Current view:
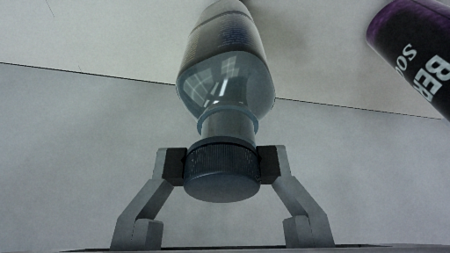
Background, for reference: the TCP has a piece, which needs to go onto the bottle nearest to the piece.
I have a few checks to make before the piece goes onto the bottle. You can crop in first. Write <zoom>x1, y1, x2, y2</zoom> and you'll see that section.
<zoom>180, 110, 290, 220</zoom>
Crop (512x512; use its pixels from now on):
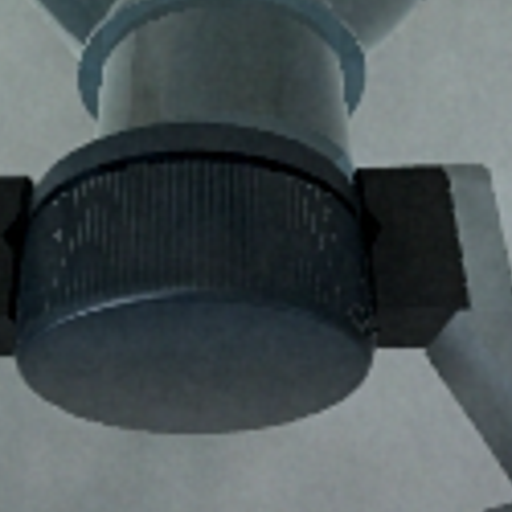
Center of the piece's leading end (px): [195, 221]
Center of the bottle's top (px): [223, 191]
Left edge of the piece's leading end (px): [32, 223]
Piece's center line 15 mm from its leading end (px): [194, 341]
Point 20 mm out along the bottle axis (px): [226, 349]
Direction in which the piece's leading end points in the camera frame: [-0.01, -0.76, 0.65]
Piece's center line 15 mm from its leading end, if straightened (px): [194, 342]
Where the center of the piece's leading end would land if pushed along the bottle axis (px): [195, 190]

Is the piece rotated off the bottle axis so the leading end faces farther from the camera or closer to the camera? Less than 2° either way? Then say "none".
none

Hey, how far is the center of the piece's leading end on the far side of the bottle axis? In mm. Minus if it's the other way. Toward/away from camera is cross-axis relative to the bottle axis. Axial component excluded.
-0.4
